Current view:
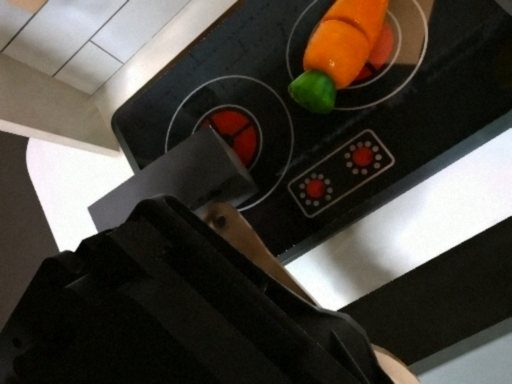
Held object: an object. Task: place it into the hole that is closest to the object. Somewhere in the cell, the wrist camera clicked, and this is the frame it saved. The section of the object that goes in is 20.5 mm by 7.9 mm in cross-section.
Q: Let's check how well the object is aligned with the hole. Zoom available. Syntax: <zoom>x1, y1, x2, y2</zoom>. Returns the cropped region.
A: <zoom>160, 160, 300, 300</zoom>
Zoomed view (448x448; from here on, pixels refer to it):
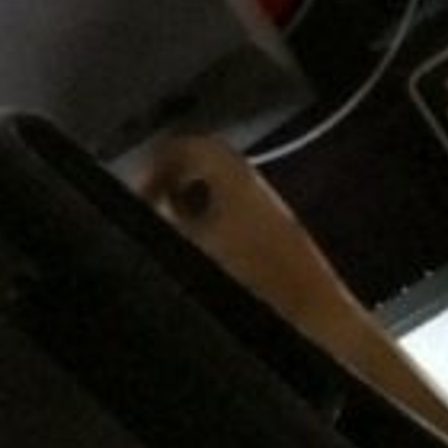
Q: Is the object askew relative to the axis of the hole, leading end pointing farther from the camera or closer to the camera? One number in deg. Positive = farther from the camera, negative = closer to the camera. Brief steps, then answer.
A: If it were straight, the object would be seen about 74° from end-on
It's seen about 73° from end-on
Its rear end leans 74 - 73 = 1° closer to the camera, so its leading end points farther from the camera
=> 1
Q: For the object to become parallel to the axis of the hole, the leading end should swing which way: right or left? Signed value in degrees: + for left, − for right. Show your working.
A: Leading end at [157, 154]
30 mm back along its center line: [274, 284]
If it were straight, that would be at [244, 307]
The difference has a component of 37.3 px right
At about 6.14 px/mm, that's 37.3 / 6.14 = 6.1 mm
Its rear end leans asin(6.1 / 30) = 12° that way, so its leading end points left
=> -12
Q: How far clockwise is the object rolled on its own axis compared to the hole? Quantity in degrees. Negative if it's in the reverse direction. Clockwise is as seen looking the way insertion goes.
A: -1
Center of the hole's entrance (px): [144, 131]
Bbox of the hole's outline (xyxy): [82, 92, 203, 167]
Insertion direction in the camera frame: [-0.52, -0.82, 0.24]
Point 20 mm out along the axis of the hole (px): [199, 229]
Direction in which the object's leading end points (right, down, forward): [-0.68, -0.70, 0.22]
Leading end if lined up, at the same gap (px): [158, 155]
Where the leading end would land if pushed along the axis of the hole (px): [143, 130]
